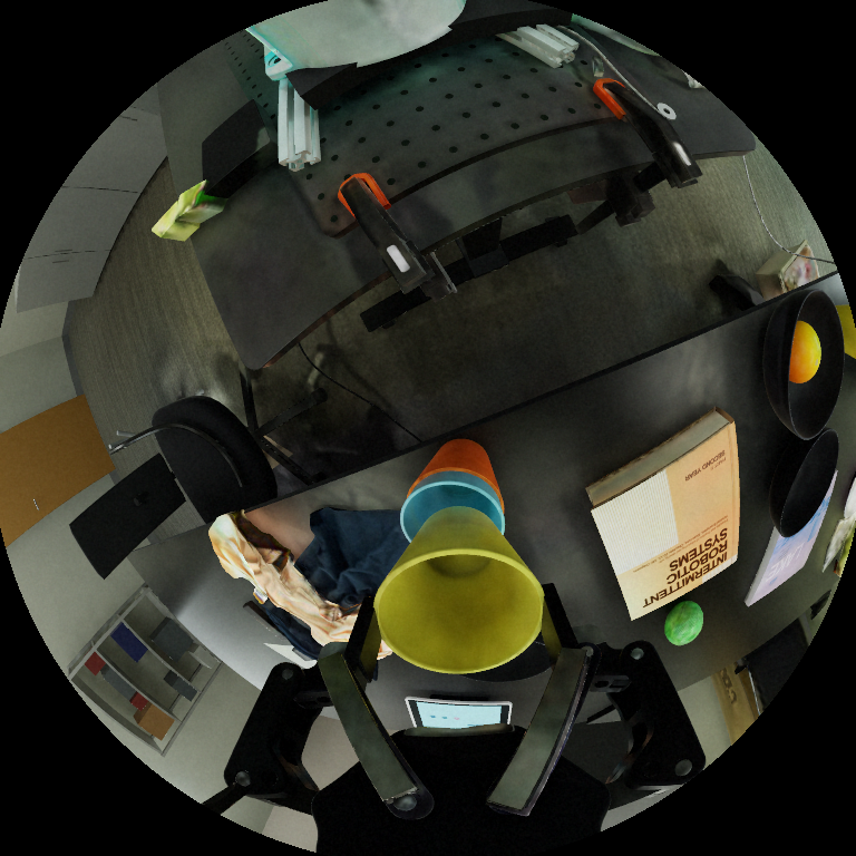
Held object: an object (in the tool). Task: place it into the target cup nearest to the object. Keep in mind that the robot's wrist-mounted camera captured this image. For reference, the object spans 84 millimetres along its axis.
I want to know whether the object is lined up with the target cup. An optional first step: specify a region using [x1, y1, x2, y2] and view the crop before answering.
[290, 400, 600, 710]
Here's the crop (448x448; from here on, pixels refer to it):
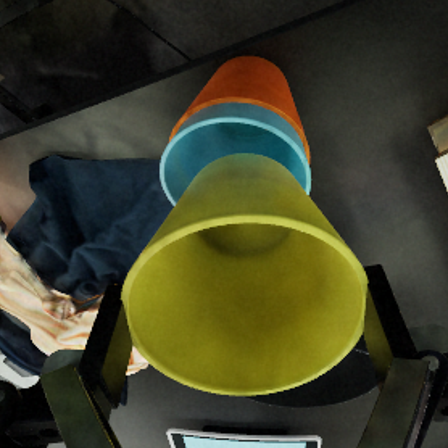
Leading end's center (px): (243, 205)
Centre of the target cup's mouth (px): (234, 182)
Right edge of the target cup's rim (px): (305, 192)
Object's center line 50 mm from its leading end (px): (244, 263)
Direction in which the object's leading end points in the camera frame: [0.08, -0.09, 0.99]
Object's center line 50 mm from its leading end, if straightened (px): (230, 287)
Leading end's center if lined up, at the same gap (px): (229, 205)
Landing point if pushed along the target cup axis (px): (247, 183)

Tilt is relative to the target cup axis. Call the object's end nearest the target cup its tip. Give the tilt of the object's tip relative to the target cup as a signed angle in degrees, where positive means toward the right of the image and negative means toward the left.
-3.9°

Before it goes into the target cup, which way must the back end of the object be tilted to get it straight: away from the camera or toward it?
The back end must be tilted 16.4° away from the camera.

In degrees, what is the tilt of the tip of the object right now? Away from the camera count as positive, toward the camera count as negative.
+16.4°
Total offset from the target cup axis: 6.8 mm
